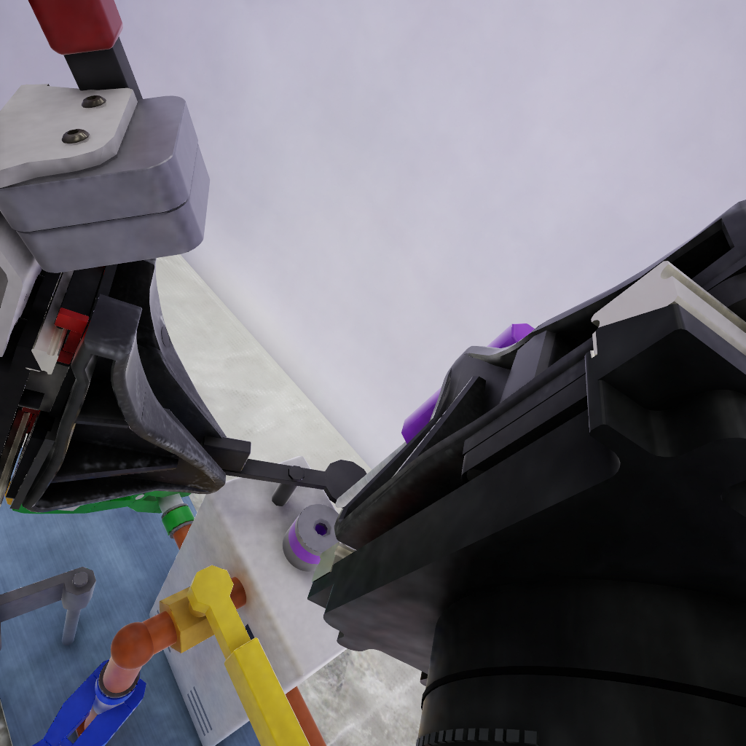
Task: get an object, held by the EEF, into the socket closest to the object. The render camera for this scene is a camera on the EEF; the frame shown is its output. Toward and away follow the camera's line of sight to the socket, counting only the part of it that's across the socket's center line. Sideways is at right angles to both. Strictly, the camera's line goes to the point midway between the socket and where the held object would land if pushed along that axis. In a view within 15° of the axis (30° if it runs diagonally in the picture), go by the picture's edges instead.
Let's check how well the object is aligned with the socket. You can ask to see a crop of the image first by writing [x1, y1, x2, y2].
[260, 450, 390, 580]
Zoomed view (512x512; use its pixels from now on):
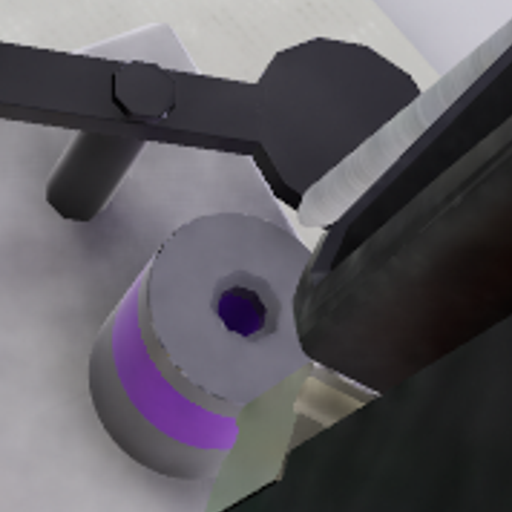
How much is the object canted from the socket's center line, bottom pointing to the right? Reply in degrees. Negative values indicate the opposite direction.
-7
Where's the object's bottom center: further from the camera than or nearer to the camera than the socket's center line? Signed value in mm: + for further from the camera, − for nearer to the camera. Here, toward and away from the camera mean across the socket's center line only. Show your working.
Bottom at [305, 218], socket at [246, 306]
Gap along the axis ≈ 31.1 mm
Pushed straight in, it lands at [213, 330]
Its miss has a component of 39.7 px nearer to the camera
Scale that way ≈ 6.48 px/mm
Offset = 39.7 / 6.48 = 6.1 mm
Final answer: -6.1
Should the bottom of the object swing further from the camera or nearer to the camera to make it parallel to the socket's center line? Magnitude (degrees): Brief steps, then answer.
If it were straight, the object would be seen about 37° from end-on
It's seen about 36° from end-on
Its back end leans 37 - 36 = 1° nearer to the camera, so its bottom points further from the camera
Final answer: Nearer, 1°
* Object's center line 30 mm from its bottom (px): [427, 117]
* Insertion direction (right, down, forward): [-0.44, 0.64, 0.63]
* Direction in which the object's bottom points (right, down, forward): [-0.51, 0.55, 0.66]
